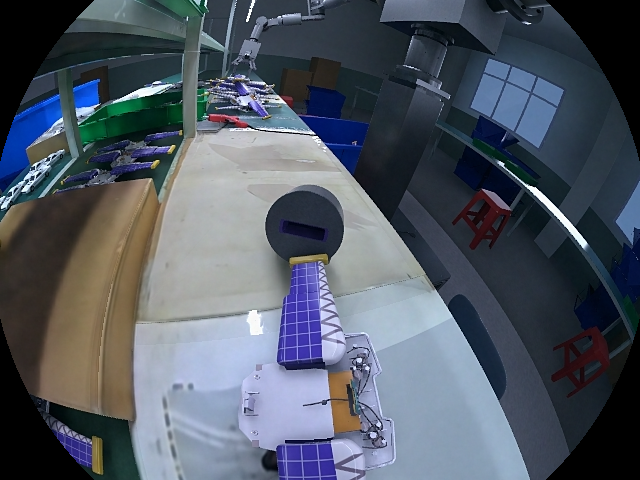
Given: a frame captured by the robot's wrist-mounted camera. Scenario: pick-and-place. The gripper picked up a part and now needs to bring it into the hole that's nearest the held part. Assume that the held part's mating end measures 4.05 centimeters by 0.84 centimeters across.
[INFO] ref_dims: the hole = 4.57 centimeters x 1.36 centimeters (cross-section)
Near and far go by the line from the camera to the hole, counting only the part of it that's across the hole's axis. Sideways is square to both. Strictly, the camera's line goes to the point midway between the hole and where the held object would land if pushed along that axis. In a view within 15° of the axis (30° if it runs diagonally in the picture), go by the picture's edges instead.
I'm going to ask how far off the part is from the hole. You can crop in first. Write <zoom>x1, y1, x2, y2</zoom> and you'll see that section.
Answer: <zoom>190, 150, 420, 380</zoom>
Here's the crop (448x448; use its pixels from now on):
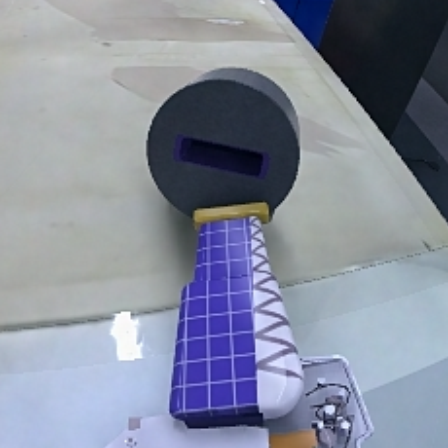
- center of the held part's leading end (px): (230, 210)
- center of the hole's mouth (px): (220, 157)
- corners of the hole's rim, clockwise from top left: (181, 136), (264, 154), (259, 177), (178, 159)
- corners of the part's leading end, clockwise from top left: (193, 208), (266, 200), (267, 211), (195, 219)
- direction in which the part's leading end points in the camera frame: [-0.08, -0.58, 0.81]
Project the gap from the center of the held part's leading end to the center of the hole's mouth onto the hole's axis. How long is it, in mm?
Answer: Can't tell exactly from this far: roughly 0 to 19 mm. A closer look would settle it.
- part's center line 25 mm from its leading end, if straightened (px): (223, 232)
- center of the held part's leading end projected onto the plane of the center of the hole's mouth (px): (232, 204)
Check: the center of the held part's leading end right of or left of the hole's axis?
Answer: right
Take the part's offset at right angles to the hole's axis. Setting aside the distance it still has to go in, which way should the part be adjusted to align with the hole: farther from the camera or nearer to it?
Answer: Nearer
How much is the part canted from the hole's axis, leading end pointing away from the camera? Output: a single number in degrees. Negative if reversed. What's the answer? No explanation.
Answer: -10
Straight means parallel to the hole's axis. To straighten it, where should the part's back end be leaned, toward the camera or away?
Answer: It should be leaned toward the camera.
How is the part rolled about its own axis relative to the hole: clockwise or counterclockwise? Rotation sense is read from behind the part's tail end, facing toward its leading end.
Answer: counterclockwise
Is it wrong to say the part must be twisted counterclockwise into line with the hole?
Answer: Yes
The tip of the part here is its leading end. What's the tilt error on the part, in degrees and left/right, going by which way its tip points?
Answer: 15° left
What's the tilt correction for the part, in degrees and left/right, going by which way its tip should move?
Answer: 15° right
